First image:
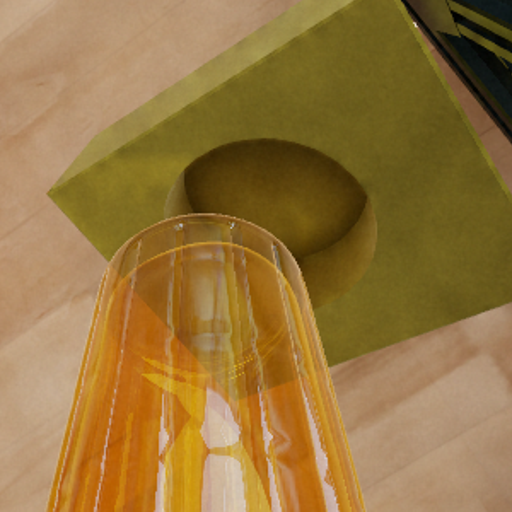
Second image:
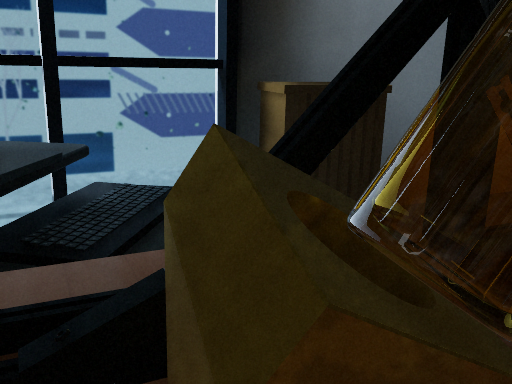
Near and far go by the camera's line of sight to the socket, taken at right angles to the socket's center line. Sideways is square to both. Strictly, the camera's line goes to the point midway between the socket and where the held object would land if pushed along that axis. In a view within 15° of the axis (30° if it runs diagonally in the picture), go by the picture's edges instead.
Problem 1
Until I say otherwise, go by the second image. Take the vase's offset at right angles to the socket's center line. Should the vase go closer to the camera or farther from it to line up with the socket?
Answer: Farther
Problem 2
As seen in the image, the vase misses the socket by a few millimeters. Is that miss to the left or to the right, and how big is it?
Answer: To the right, 22.3 mm
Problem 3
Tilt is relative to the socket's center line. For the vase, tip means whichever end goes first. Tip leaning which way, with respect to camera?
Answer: Toward the camera.
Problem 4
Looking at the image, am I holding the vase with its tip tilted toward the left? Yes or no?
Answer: No
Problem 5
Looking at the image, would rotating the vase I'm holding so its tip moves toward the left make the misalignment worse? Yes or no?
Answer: No
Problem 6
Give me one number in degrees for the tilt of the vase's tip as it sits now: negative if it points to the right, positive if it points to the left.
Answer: -3°
